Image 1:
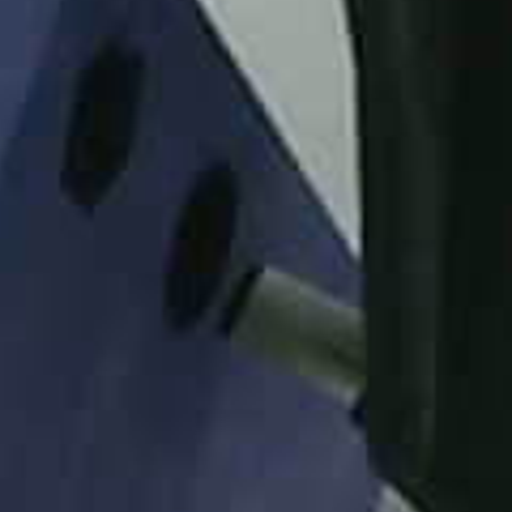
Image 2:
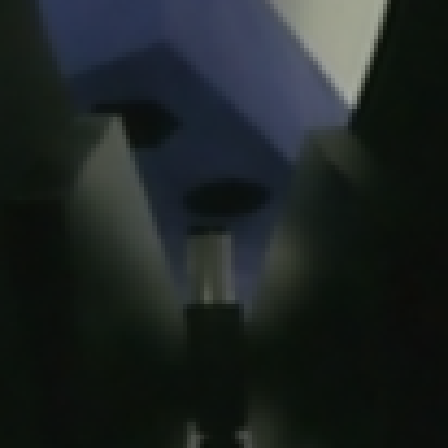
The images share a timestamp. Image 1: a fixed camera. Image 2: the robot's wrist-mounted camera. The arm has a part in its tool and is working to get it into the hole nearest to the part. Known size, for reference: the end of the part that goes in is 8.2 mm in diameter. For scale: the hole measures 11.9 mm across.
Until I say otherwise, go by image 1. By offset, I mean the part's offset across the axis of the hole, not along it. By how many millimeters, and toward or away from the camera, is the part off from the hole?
1.4 mm toward the camera.
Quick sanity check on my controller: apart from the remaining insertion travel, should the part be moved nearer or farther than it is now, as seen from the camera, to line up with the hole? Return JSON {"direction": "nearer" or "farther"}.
{"direction": "farther"}
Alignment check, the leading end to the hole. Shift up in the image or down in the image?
up
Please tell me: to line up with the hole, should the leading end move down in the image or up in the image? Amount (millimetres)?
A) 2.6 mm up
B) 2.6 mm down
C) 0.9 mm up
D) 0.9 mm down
A
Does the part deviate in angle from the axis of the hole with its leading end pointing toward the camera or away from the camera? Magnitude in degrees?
toward, 14°
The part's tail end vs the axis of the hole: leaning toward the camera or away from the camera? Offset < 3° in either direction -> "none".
away
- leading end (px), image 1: [234, 296]
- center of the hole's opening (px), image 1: [202, 246]
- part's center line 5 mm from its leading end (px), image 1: [303, 331]
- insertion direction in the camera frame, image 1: [-0.88, -0.24, 0.41]
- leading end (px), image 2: [207, 227]
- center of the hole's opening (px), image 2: [227, 199]
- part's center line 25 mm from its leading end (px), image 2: [219, 417]
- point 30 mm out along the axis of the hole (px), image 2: [245, 427]
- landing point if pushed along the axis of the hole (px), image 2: [205, 202]
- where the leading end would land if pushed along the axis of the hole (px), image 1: [185, 282]
